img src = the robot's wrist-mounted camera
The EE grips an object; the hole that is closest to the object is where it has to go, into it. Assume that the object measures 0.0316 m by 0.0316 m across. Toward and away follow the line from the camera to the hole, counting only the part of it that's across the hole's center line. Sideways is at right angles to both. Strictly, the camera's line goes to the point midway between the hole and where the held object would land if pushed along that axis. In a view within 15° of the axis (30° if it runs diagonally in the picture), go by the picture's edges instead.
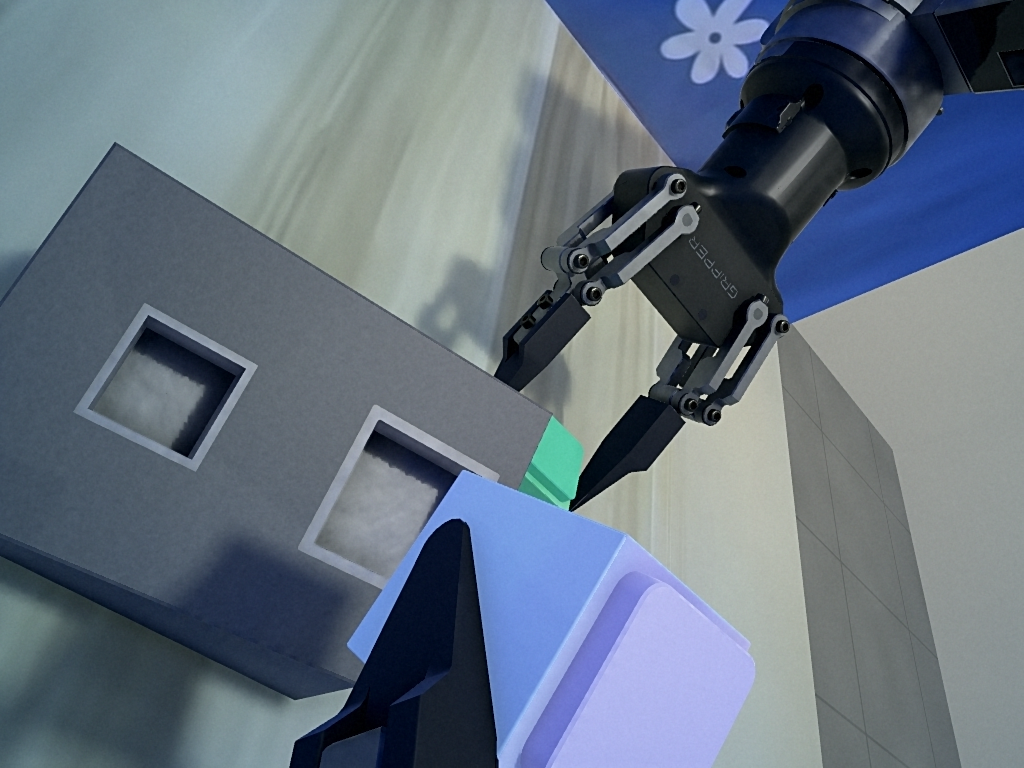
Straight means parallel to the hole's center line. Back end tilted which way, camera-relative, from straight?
Away from the camera.

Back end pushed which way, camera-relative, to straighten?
Toward the camera.

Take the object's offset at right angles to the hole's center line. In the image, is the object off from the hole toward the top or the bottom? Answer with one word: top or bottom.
bottom

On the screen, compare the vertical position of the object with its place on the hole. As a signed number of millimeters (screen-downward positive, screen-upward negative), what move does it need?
-12.6 mm

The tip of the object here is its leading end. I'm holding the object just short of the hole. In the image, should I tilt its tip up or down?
Down

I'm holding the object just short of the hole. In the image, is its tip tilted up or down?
Up

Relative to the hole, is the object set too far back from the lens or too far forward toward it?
Too far forward toward the lens, 6.4 mm.

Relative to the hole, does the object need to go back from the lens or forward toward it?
Back from the lens, 6.4 mm.

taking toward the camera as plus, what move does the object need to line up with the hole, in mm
-6.4 mm

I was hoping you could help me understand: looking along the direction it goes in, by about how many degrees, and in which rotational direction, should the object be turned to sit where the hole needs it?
6° counterclockwise

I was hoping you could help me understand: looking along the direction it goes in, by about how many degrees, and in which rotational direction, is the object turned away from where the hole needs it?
6° clockwise
